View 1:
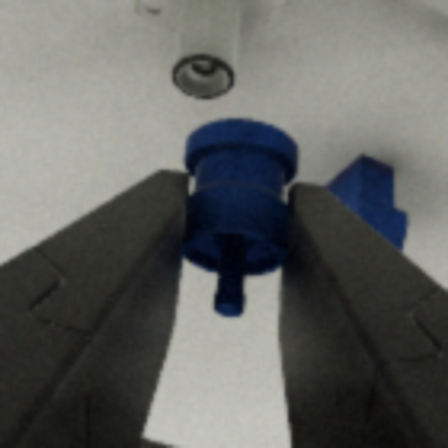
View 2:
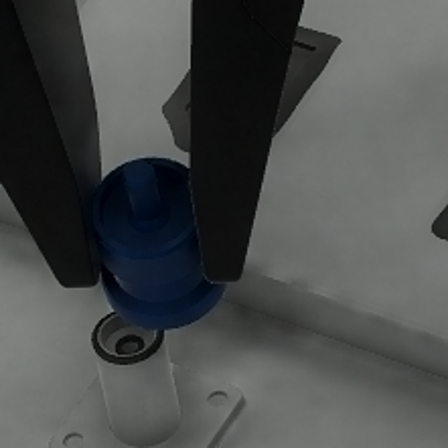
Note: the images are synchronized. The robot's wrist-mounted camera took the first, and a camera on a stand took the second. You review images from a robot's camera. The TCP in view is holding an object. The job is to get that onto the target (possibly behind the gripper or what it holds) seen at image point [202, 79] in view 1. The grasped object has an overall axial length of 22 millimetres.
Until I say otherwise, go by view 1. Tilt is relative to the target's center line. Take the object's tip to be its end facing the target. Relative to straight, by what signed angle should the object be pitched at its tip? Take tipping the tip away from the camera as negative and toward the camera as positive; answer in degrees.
-10°

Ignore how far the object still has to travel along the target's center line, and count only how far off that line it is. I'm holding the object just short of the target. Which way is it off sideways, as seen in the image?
Right.

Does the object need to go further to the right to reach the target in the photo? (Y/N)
N
